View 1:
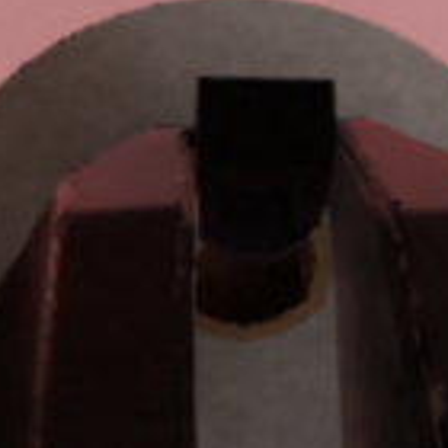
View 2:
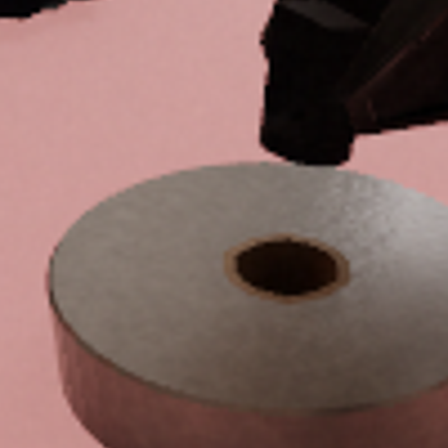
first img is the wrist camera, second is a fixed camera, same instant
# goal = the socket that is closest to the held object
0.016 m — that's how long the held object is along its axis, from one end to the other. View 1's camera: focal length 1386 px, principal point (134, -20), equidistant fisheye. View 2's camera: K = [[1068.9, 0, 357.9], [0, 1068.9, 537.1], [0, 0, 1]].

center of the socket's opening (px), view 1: (241, 257)
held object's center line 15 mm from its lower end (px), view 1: (265, 127)
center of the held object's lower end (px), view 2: (304, 152)
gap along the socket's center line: 15.2 mm
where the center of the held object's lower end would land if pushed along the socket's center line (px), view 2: (299, 261)
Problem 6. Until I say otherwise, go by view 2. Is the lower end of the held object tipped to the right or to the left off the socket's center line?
left
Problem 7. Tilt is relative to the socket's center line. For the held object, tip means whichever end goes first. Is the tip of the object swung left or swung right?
It's swung left.
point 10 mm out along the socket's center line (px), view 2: (289, 196)
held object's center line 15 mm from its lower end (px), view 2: (324, 23)
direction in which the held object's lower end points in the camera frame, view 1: [0.02, 0.49, 0.87]
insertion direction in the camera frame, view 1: [0.02, 0.62, 0.79]
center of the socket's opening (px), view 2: (286, 266)
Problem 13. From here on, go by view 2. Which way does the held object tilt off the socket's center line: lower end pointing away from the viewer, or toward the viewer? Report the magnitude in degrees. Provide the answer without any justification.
toward, 5.6°
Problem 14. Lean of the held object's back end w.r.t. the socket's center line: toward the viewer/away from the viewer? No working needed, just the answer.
away
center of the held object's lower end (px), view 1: (252, 199)
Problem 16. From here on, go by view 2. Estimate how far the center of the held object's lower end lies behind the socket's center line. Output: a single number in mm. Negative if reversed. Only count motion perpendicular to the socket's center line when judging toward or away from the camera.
1.5
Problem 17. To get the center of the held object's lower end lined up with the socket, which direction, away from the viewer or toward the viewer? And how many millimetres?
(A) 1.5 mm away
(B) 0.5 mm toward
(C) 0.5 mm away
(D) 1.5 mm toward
D
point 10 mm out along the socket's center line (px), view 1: (247, 205)
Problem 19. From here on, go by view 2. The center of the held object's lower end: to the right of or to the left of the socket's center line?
right
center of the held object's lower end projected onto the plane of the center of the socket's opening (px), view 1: (244, 279)
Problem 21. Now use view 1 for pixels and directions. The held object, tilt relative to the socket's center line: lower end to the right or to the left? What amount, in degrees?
left, 1.4°
